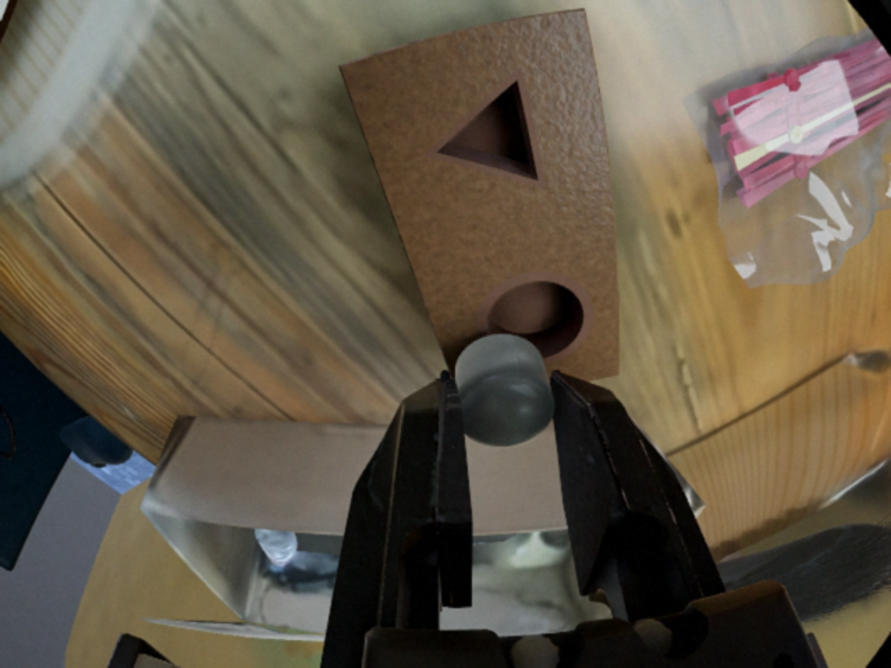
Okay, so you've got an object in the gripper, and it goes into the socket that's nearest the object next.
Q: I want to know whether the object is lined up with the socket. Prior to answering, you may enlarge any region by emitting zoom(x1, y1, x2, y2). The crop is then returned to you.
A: zoom(400, 210, 670, 480)
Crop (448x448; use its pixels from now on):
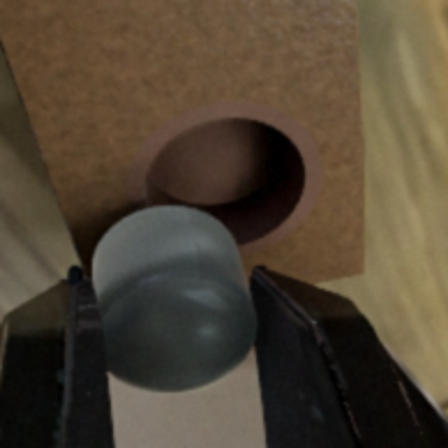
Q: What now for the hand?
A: Tilt the object's rear end 6.9° farther from the camera, pivoting on its leading end. Shift the object 11 mm right and 10 mm closer to the camera. Then push it straight in.
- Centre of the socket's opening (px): (225, 187)
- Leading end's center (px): (165, 265)
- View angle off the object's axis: 37.2°
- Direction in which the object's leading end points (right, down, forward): [0.02, -0.53, 0.85]
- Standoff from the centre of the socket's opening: 4 mm
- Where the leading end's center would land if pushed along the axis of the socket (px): (164, 248)
